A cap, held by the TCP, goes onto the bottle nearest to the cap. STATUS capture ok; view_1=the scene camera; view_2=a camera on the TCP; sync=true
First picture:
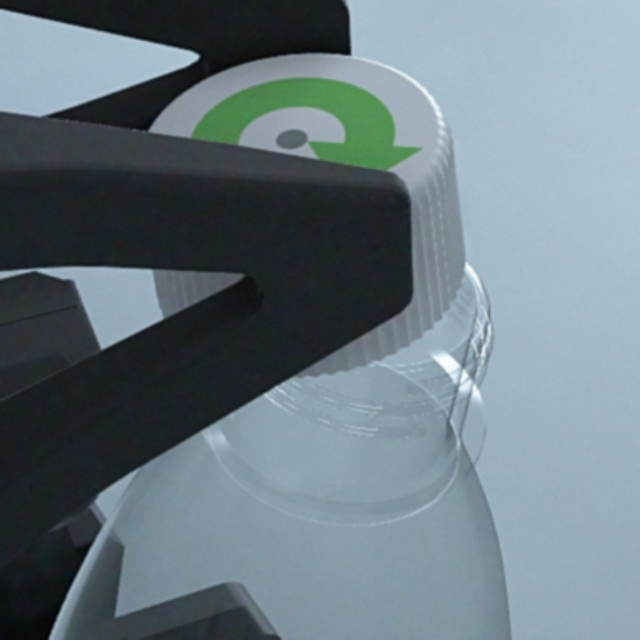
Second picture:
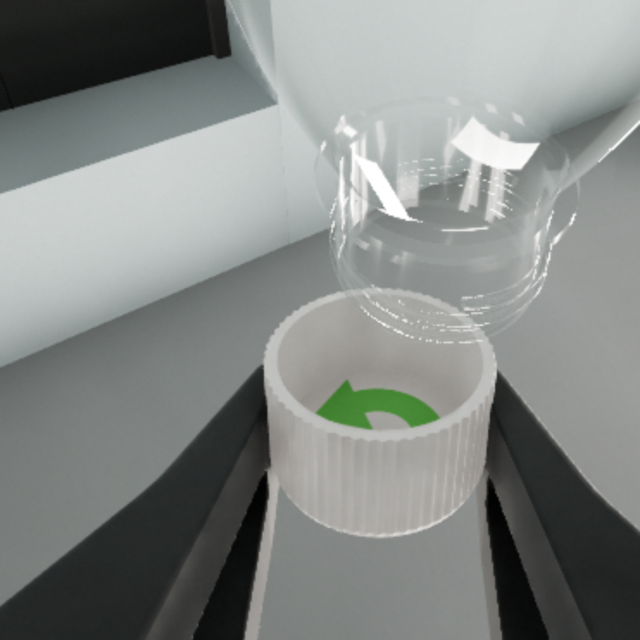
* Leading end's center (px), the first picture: [311, 271]
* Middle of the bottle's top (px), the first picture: [365, 289]
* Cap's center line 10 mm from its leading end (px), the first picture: [300, 195]
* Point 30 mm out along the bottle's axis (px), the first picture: [415, 57]
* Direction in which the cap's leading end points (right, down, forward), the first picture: [0.07, 0.79, 0.61]
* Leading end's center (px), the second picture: [380, 352]
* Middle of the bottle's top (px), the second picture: [436, 265]
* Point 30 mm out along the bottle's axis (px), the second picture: [423, 391]
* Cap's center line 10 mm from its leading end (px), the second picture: [378, 410]
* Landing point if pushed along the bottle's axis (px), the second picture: [381, 313]
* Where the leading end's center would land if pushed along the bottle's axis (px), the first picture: [298, 333]

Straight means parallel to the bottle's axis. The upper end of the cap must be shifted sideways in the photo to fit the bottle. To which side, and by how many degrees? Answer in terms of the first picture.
Right, 15°

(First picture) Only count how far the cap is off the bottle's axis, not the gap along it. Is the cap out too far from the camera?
No

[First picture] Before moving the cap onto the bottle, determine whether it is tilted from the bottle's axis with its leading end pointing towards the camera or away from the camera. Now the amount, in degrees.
Away, 4°

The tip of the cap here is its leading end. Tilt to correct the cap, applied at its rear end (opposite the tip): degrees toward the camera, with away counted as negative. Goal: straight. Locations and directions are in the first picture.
-4°
